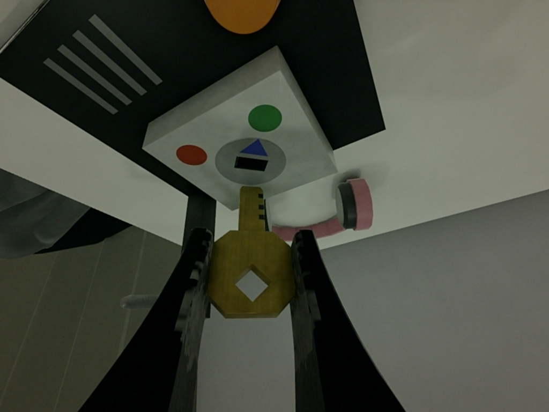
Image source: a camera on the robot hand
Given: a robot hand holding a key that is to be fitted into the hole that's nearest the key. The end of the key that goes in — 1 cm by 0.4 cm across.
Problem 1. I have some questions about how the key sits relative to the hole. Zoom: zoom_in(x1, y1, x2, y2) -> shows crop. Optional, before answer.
zoom_in(180, 140, 350, 310)
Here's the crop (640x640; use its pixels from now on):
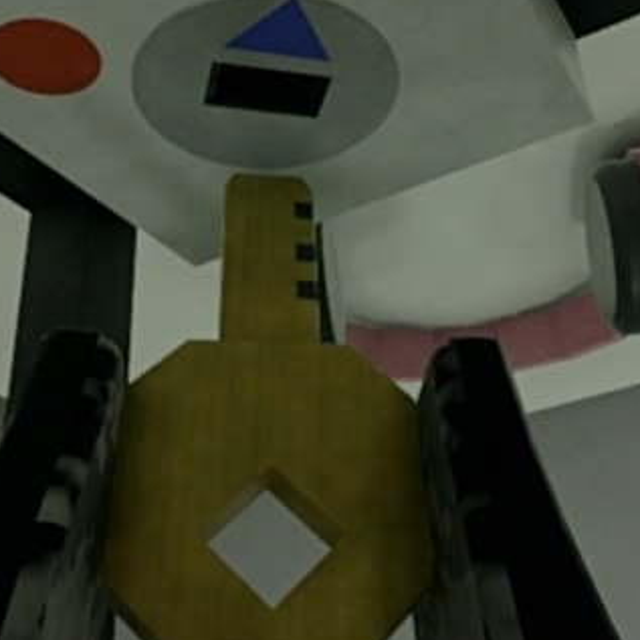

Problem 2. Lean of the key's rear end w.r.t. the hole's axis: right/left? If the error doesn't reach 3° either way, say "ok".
ok

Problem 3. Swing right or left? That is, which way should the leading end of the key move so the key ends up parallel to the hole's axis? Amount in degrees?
Left, 0.8°

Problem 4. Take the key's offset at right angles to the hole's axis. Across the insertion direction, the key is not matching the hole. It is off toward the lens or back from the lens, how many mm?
Back from the lens, 7.9 mm.

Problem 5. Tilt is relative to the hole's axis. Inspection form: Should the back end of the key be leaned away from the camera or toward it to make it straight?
The back end should be leaned 7.3° away from the camera.

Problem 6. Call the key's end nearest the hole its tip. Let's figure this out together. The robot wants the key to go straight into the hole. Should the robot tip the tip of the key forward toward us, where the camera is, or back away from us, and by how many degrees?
Forward toward us, 7.3 degrees.

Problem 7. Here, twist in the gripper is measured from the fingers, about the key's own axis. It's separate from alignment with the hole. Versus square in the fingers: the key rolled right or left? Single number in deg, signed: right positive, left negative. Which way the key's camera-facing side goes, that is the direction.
2.6

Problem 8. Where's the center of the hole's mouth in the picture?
(267, 91)

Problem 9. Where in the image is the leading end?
(267, 179)

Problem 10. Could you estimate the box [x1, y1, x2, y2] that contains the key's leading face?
[227, 168, 307, 190]

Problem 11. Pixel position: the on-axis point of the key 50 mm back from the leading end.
(269, 613)

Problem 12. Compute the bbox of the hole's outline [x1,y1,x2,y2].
[209, 66, 325, 114]

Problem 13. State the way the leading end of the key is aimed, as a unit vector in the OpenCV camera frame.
[-0.06, -0.77, 0.63]

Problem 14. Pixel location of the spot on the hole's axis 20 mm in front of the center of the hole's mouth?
(271, 241)

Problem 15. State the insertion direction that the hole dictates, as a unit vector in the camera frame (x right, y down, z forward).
[-0.07, -0.85, 0.53]

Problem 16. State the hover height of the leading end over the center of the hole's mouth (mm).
6.5 mm

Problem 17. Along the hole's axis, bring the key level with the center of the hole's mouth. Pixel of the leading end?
(266, 135)

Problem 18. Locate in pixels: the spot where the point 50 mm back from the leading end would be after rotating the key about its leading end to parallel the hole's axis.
(278, 633)
